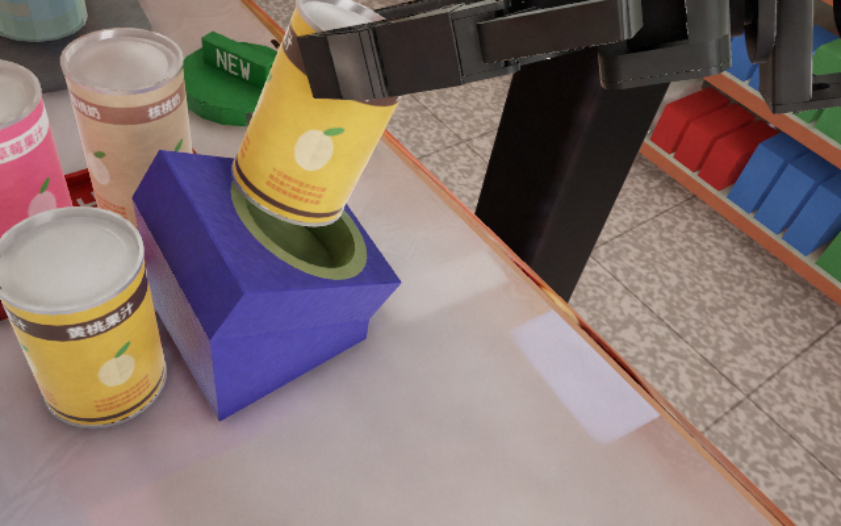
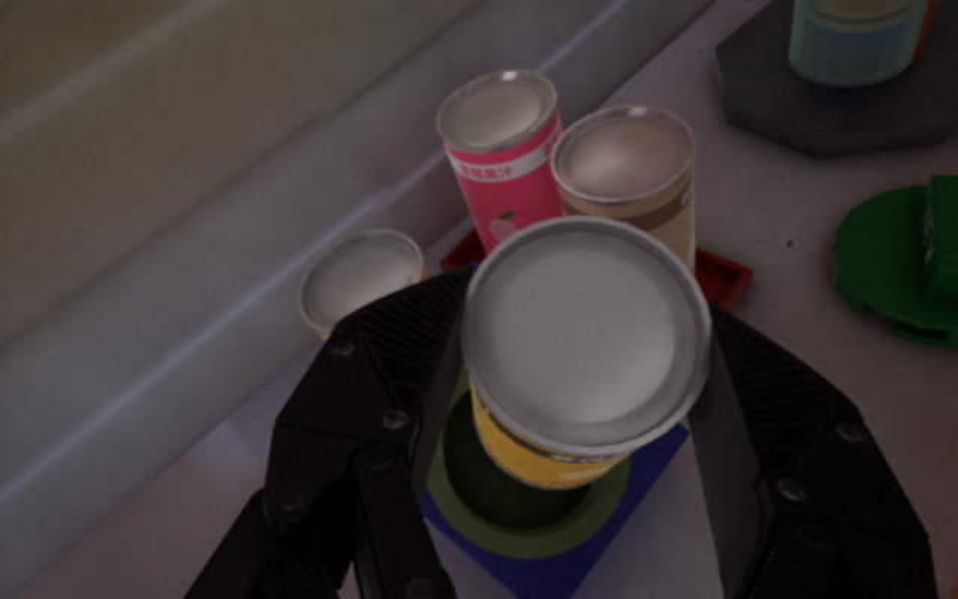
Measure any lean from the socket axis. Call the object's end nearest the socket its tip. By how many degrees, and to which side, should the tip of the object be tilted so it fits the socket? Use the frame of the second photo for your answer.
3° to the left

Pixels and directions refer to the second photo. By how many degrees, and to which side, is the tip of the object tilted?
3° to the right

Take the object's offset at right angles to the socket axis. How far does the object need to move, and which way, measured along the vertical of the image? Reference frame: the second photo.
15 mm toward the bottom

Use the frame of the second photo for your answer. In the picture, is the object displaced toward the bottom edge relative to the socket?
No

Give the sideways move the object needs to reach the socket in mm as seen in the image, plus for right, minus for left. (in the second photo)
-10 mm

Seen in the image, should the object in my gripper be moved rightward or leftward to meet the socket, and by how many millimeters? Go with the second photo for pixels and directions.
Leftward, 10 mm

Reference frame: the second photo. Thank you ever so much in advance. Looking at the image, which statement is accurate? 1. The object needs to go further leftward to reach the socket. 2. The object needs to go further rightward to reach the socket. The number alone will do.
1

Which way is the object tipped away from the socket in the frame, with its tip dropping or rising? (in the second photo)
dropping

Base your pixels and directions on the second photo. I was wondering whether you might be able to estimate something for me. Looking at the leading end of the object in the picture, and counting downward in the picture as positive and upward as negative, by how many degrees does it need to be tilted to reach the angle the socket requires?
-9°

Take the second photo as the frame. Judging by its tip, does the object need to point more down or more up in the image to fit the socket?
up
